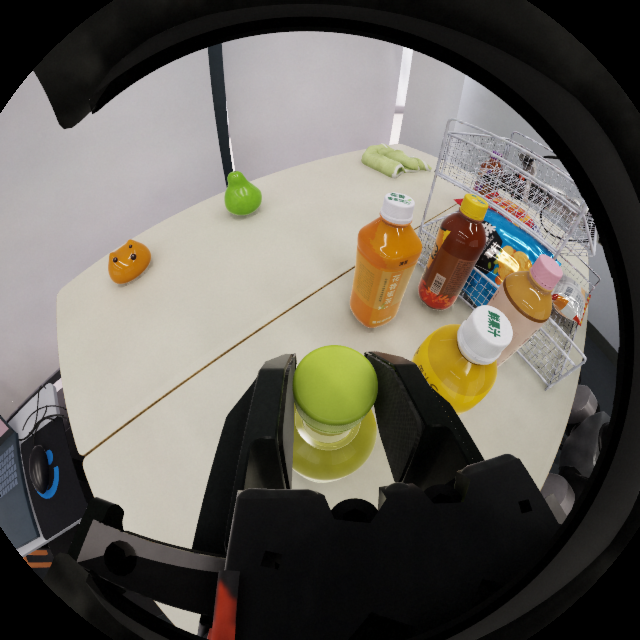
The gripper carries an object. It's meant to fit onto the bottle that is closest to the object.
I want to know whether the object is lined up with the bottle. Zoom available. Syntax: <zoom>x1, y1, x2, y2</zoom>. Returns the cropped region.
<zoom>260, 350, 390, 480</zoom>
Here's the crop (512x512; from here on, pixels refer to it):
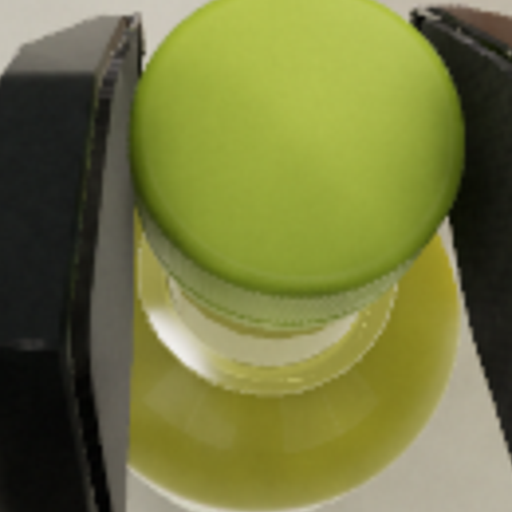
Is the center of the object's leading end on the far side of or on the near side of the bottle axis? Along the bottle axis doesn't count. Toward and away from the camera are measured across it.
Far side
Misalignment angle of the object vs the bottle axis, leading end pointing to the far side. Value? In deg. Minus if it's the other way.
3
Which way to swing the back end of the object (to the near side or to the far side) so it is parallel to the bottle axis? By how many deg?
3 degrees to the far side
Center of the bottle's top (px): (275, 229)
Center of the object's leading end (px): (284, 185)
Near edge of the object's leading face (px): (261, 328)
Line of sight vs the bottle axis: 17 degrees
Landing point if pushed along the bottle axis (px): (280, 211)
